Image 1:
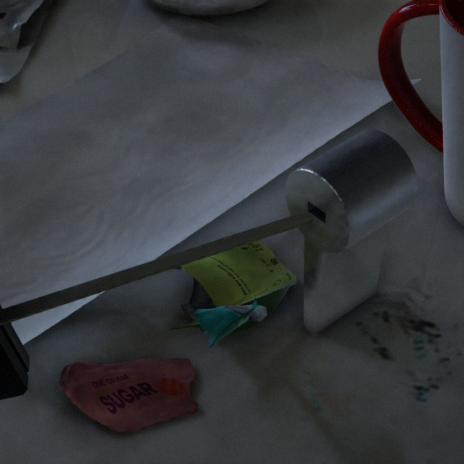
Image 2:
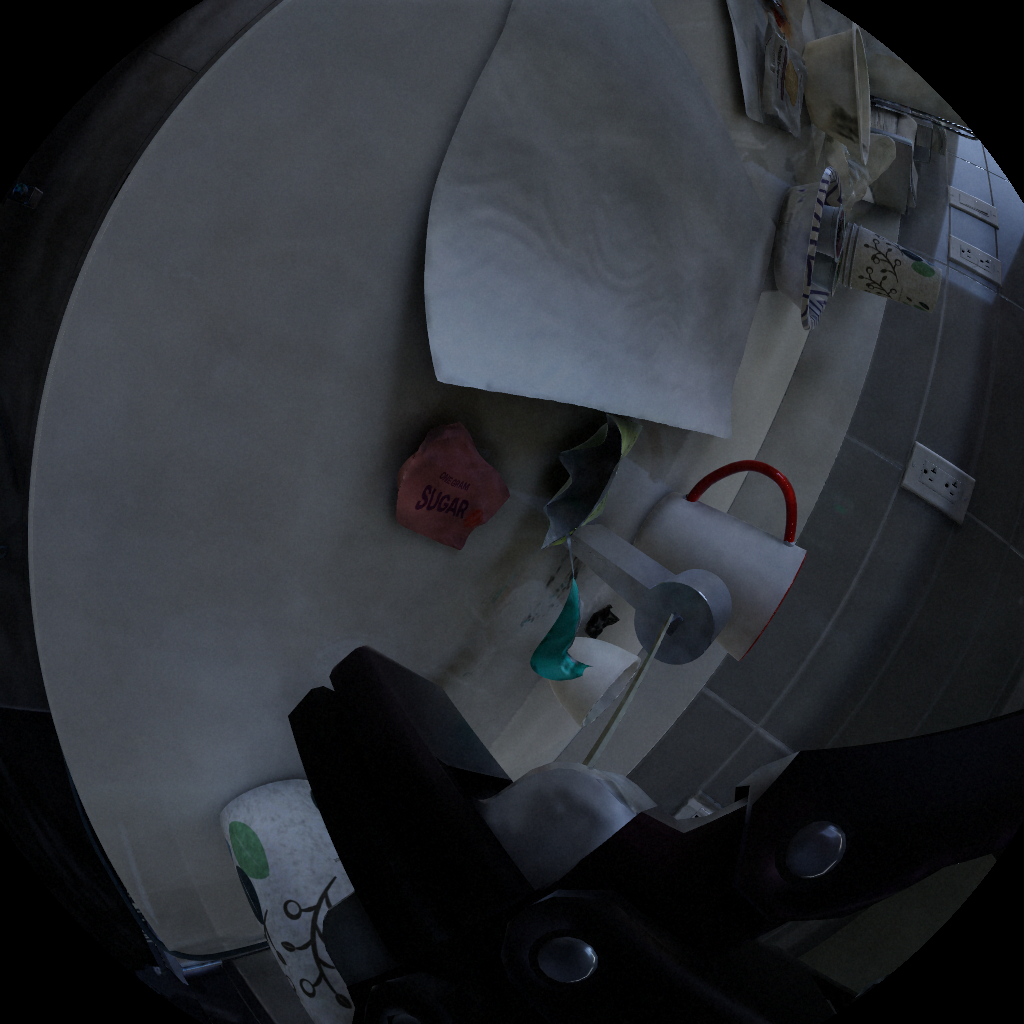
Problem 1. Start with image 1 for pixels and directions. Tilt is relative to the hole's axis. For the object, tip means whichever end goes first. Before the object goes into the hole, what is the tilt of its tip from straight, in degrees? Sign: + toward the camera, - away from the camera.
-5.3°

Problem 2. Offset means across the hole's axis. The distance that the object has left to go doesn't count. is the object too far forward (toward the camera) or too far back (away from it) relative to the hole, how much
too far back, 3.0 mm

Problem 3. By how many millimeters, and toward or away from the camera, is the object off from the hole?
3.0 mm away from the camera.

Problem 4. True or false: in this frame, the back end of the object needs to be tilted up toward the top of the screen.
False

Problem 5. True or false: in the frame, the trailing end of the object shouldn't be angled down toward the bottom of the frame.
False

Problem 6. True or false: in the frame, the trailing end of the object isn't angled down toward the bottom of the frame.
True
